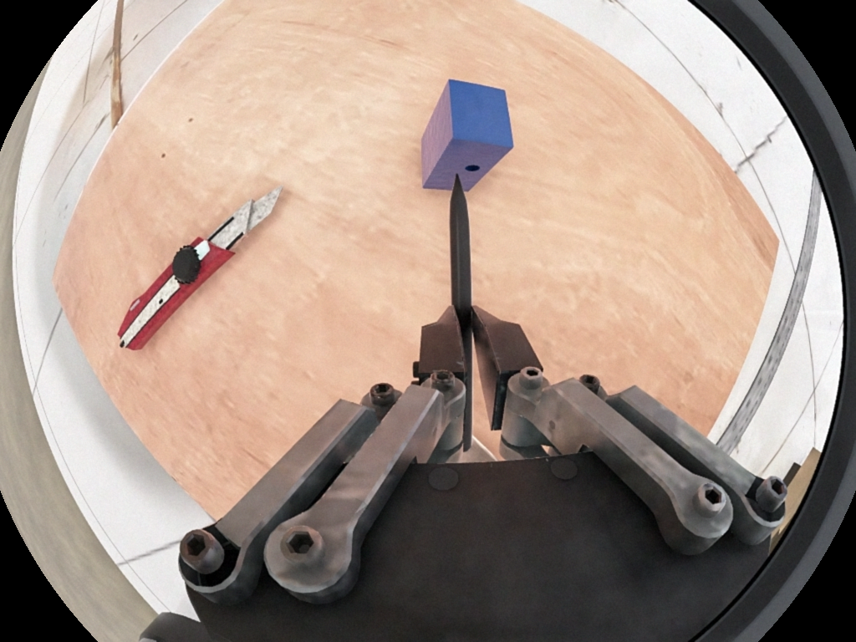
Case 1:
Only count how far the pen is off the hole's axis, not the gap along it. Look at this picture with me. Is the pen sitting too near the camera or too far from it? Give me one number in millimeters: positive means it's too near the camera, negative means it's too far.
+10.3 mm

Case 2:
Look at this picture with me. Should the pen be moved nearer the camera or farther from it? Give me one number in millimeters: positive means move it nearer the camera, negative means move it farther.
-10.3 mm

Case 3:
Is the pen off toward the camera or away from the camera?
toward the camera

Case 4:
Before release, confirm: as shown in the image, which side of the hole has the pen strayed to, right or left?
Left

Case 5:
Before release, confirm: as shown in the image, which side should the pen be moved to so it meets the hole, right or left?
Right

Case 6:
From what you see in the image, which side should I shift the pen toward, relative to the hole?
The right
